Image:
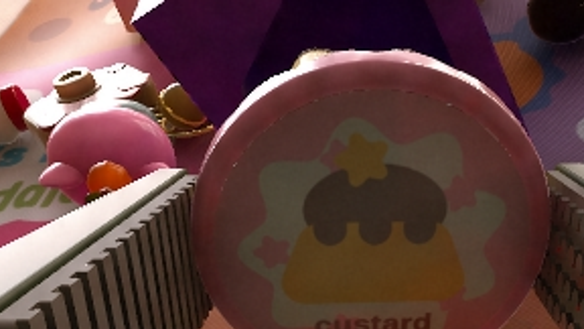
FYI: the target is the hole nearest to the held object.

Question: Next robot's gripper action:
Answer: Tilt the held object's back end 8° away from the camera, pivoting on its leading end. Then push it straight in.
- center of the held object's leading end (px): x=359, y=143
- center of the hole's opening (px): x=353, y=92
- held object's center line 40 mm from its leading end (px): x=373, y=242
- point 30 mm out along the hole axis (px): x=361, y=164
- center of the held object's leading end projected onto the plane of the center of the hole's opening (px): x=353, y=89
